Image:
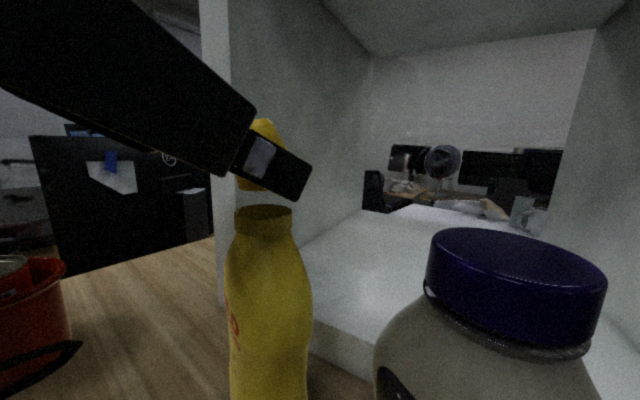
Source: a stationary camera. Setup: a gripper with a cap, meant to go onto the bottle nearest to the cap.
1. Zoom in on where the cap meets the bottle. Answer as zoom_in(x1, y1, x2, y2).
zoom_in(180, 90, 350, 260)
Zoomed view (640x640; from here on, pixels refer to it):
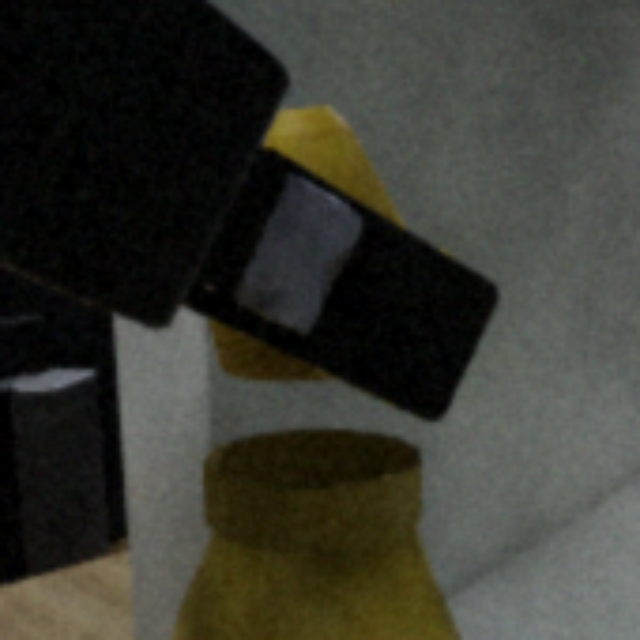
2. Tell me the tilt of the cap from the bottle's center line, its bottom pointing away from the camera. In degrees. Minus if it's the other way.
5
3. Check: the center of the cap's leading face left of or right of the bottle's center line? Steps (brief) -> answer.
Bottom at [345, 343], bottle at [316, 455]
Gap along the axis ≈ 16.0 mm
Pushed straight on, it lands at [346, 441]
Its miss has a component of 30.3 px right
Scale that way ≈ 6.52 px/mm
Offset = 30.3 / 6.52 = 4.6 mm
So: right
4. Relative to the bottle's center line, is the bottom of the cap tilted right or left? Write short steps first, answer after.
Bottom at [345, 343]
30 mm back along its center line: [311, 146]
If it were straight, that would be at [344, 145]
The difference has a component of 32.7 px left
At about 6.93 px/mm, that's 32.7 / 6.93 = 4.7 mm
Its top leans asin(4.7 / 30) = 9° that way, so its bottom points right
So: right
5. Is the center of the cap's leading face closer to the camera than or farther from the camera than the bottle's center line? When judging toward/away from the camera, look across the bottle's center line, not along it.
farther
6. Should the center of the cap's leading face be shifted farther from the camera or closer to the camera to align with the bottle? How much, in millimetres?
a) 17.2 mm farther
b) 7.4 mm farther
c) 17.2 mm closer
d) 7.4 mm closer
d
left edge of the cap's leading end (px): [220, 362]
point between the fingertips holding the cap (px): [400, 333]
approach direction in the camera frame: [-0.04, 0.97, 0.23]
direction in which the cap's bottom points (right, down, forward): [0.10, 0.94, 0.34]
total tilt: 10°
